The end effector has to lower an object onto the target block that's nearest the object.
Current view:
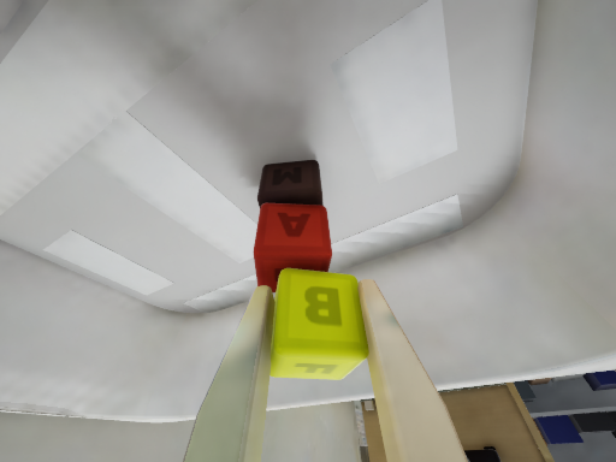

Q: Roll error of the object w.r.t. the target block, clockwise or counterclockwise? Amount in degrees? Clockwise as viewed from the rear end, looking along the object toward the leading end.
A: Clockwise, 6.4°

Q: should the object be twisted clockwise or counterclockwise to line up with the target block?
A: counterclockwise

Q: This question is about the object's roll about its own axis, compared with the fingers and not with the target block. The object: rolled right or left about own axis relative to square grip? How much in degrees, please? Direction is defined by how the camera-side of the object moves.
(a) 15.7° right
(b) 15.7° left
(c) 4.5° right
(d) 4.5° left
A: a

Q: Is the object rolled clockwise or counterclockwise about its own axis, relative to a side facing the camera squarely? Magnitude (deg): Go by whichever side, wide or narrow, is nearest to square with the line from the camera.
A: Clockwise, 12.7°

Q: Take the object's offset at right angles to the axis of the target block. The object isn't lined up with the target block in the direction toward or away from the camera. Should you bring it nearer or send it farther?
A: Nearer

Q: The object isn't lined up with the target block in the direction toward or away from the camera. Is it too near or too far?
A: Too far

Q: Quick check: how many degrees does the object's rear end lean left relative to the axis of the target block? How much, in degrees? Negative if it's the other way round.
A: 1.2
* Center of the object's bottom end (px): (312, 288)
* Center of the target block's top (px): (292, 277)
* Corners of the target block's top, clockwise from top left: (254, 254), (331, 257), (322, 294), (259, 293)
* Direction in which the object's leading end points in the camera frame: [-0.01, -0.72, 0.70]
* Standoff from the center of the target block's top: 2.7 mm
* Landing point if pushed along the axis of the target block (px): (312, 283)
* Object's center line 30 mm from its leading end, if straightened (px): (315, 357)
